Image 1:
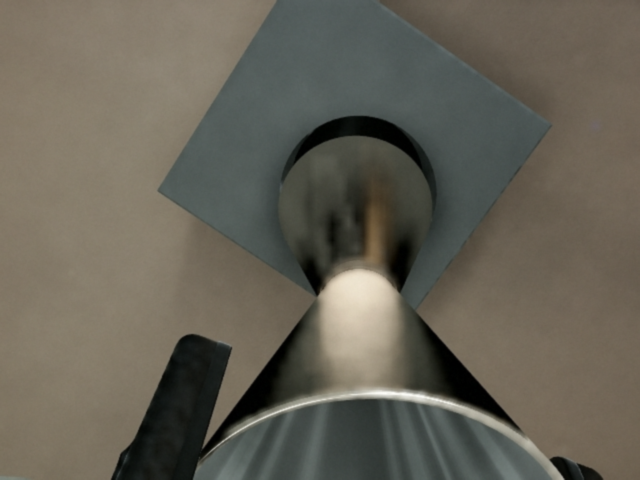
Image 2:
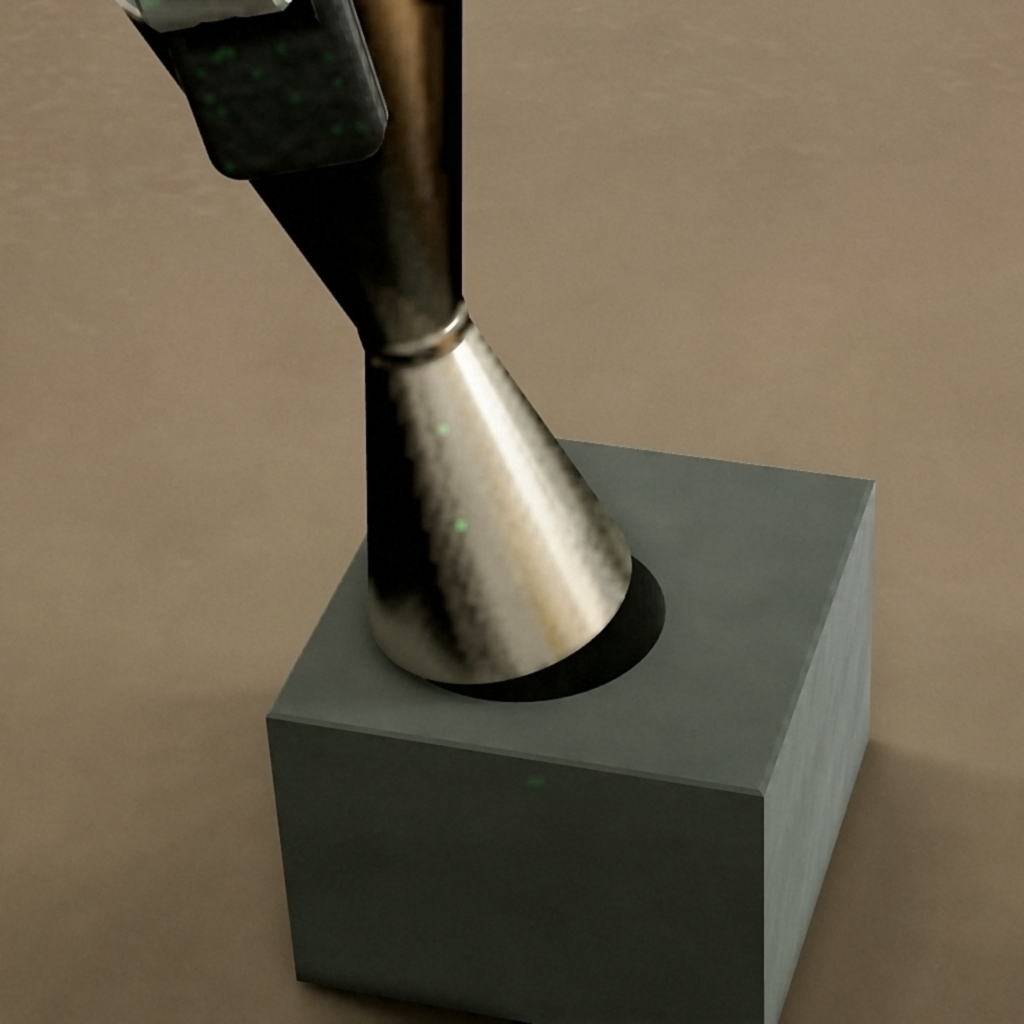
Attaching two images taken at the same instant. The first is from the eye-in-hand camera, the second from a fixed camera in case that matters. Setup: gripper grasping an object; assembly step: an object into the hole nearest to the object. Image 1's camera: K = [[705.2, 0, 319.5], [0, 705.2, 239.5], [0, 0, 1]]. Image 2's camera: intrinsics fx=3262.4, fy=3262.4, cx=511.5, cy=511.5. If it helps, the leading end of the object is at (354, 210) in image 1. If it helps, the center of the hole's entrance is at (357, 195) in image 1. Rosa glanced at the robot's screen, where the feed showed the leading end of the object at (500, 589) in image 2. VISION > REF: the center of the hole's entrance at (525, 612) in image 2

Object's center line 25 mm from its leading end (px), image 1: (356, 248)
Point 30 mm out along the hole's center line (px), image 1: (358, 211)
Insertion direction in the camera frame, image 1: [0.05, -0.18, 0.98]
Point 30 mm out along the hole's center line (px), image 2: (515, 446)
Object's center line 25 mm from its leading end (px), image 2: (458, 461)
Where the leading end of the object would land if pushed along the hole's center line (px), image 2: (501, 614)
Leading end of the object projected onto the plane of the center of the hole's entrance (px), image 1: (354, 207)

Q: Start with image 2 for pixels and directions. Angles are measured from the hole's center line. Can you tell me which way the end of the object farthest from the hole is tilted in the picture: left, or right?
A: Left

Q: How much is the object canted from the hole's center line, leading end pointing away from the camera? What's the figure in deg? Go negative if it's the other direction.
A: 4

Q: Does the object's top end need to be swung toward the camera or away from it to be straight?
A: The top end needs to be swung away from the camera.

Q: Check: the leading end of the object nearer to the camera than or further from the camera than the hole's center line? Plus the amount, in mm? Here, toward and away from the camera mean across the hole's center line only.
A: 0.2 mm nearer

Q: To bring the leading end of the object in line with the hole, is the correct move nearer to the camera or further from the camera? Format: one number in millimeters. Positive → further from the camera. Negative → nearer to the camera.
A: 0.2

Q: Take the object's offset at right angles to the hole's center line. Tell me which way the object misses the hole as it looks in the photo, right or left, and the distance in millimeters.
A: Left, 3.4 millimeters

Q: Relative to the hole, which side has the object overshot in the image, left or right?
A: Left
